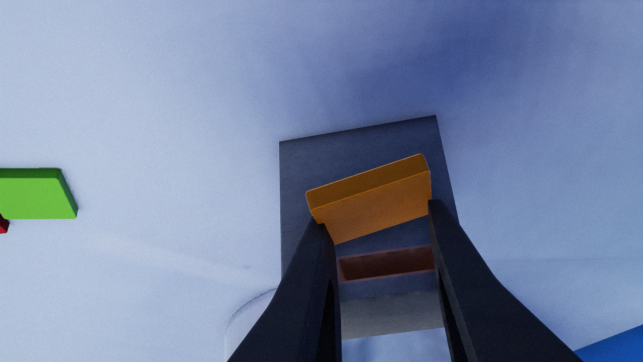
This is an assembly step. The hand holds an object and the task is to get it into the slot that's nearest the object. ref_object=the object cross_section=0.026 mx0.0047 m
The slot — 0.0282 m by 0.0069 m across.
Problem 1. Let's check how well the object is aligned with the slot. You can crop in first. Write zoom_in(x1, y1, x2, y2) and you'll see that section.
zoom_in(260, 120, 470, 330)
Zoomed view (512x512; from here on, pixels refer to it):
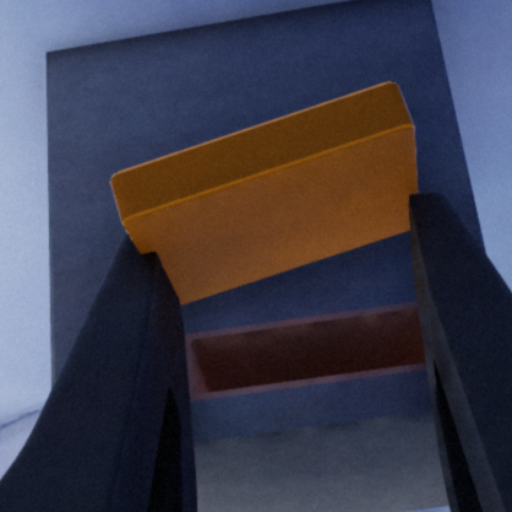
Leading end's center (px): (289, 247)
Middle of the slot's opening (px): (313, 349)
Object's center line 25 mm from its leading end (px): (260, 154)
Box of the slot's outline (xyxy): [190, 305, 443, 394]
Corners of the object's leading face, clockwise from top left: (160, 266), (405, 185), (421, 227), (173, 309)
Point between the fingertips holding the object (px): (289, 250)
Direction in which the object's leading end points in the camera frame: [0.19, 0.38, 0.91]
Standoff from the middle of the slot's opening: 0.024 m
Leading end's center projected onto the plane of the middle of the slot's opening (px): (314, 353)
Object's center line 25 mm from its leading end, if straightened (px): (255, 102)

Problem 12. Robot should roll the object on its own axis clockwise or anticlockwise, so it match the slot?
clockwise

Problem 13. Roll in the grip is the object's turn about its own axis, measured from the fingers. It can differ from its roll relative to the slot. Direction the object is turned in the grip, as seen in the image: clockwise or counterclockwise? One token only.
counterclockwise

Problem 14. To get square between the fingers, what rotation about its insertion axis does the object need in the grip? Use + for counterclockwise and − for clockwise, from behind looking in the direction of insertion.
-12°

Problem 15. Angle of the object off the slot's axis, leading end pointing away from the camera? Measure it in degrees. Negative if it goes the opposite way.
12

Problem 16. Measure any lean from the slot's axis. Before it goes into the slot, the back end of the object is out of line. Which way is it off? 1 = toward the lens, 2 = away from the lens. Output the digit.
1
